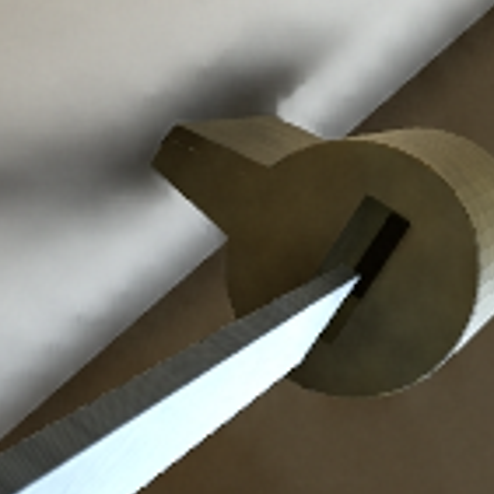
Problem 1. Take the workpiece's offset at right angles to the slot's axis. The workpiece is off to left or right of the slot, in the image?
Left
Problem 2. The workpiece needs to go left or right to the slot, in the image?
Right
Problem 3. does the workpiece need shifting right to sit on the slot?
yes
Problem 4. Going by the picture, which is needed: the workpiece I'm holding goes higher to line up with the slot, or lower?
higher
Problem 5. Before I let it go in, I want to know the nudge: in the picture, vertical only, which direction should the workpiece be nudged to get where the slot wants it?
Up
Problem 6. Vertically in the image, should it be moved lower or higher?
Higher
